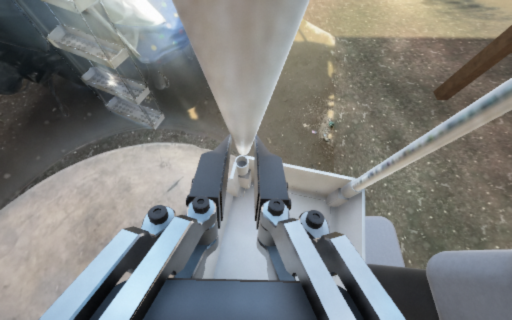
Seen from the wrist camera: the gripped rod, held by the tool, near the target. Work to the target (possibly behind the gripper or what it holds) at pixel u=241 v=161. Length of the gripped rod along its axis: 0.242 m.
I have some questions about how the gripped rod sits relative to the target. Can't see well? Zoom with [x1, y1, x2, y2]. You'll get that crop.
[190, 80, 290, 180]
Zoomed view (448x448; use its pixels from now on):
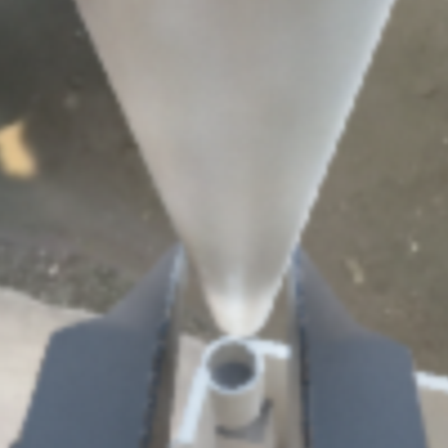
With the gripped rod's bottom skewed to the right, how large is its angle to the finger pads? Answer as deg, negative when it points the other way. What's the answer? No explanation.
0
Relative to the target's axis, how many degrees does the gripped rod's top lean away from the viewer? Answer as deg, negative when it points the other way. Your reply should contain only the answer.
-22
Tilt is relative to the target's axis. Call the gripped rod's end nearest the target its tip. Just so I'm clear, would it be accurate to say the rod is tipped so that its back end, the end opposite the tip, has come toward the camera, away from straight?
Yes
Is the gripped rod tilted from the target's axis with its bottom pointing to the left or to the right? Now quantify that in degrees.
0°
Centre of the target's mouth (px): [232, 365]
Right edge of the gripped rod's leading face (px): [267, 309]
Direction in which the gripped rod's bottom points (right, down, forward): [-0.06, 0.02, 1.00]
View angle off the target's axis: 23°
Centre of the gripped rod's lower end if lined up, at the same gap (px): [230, 310]
